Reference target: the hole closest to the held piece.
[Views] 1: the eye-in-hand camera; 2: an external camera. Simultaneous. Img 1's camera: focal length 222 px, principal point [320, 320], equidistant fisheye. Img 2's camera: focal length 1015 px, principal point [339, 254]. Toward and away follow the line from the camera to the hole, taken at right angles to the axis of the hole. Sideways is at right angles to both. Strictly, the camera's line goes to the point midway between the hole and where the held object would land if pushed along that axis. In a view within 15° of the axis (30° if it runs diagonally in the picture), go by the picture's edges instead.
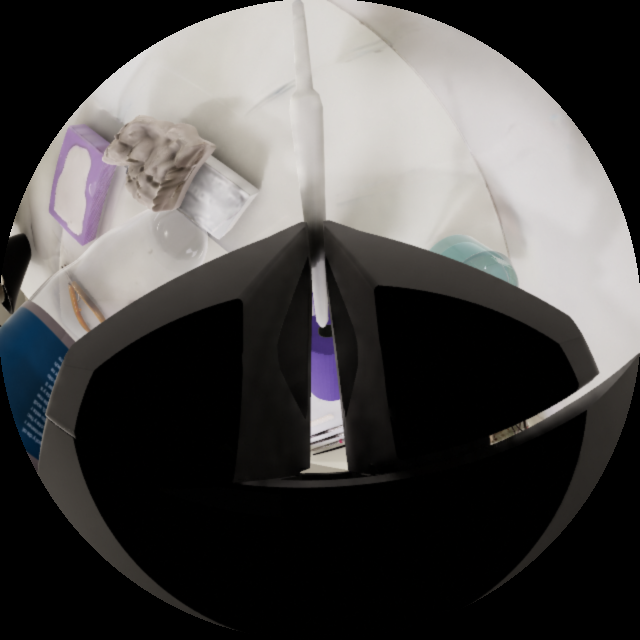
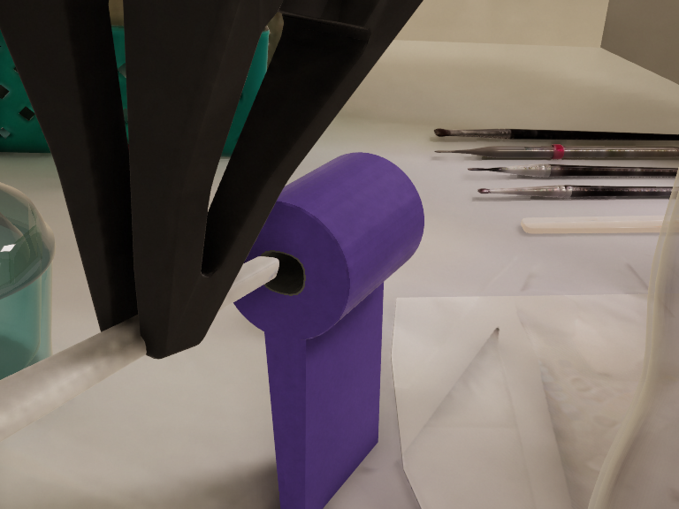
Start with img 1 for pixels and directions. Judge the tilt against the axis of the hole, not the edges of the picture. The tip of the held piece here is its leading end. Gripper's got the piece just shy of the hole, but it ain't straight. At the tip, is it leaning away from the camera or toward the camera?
Away

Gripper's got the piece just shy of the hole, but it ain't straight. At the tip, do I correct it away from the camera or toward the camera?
Toward

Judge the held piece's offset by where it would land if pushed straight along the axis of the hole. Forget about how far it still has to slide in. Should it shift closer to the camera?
No

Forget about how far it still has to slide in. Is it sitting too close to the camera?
Yes

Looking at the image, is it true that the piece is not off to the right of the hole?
Yes
